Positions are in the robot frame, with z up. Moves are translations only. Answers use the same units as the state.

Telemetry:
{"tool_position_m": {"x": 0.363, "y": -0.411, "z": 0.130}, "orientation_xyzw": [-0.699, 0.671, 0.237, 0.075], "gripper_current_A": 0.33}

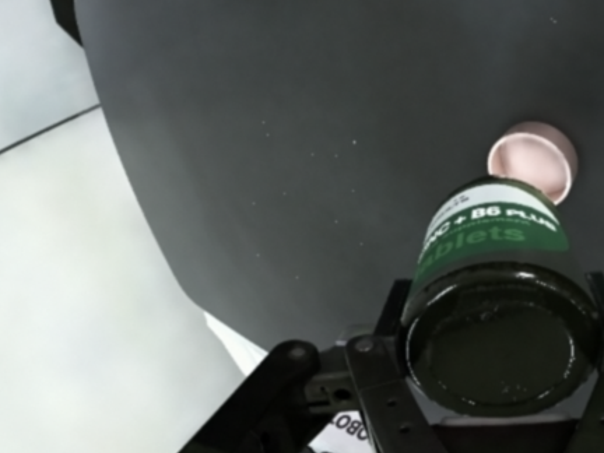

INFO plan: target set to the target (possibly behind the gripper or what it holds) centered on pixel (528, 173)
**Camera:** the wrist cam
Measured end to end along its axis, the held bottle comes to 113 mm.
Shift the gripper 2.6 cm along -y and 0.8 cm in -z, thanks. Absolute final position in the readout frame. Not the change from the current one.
{"x": 0.363, "y": -0.437, "z": 0.122}

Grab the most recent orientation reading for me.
[-0.699, 0.671, 0.237, 0.075]

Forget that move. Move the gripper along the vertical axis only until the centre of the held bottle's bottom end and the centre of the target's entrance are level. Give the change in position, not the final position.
{"x": 0.000, "y": 0.000, "z": -0.047}
